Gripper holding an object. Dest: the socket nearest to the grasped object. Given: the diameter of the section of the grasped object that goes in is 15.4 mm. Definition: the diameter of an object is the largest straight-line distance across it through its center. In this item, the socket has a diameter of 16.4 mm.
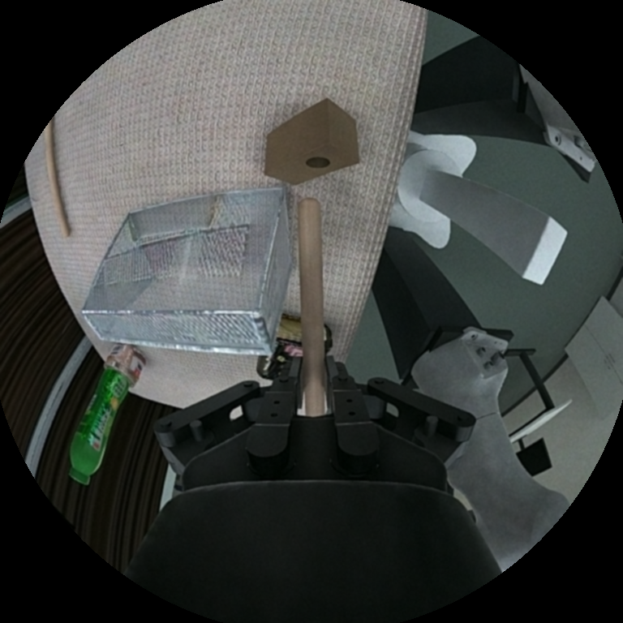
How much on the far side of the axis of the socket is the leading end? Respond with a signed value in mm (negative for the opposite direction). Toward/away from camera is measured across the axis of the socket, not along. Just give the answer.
4.4

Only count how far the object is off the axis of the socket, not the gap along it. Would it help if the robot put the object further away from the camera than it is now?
No

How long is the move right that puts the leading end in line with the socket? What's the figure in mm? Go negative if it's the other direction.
6.3
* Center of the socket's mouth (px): x=318, y=162
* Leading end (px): x=308, y=199
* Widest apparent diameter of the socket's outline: 24 px
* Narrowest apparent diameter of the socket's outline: 11 px
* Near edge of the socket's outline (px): x=318, y=156
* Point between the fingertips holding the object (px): x=314, y=372
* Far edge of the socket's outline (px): x=317, y=168
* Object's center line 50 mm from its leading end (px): x=311, y=273
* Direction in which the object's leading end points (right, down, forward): [-0.03, -0.99, -0.14]

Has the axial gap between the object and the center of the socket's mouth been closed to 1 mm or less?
No
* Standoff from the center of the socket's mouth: 26.4 mm
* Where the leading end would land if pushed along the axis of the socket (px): x=308, y=165
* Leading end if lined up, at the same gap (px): x=318, y=197
